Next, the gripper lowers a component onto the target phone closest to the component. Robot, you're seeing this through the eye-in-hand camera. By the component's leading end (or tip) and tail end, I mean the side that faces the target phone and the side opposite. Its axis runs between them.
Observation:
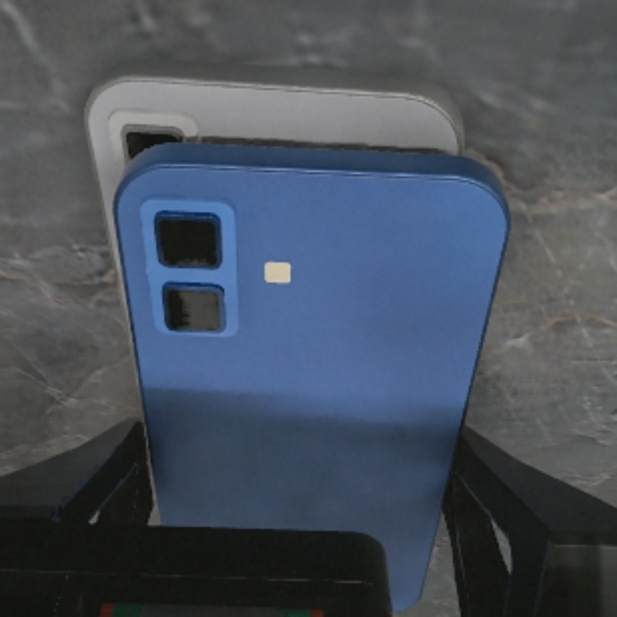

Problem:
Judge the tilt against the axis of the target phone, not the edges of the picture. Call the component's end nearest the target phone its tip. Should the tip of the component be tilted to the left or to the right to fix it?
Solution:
The tip should be tilted to the right.

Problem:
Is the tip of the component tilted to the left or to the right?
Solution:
The tip is tilted to the left.

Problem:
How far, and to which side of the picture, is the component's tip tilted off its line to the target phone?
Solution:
3° to the left

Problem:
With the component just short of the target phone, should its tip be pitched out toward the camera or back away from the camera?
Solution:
Out toward the camera

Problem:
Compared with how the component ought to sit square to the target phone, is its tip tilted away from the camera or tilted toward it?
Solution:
Away from the camera

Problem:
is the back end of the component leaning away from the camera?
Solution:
no

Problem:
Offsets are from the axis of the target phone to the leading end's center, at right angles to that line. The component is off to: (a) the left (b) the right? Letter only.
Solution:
b

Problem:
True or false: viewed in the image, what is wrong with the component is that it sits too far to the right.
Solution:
True

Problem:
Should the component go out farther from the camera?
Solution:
No
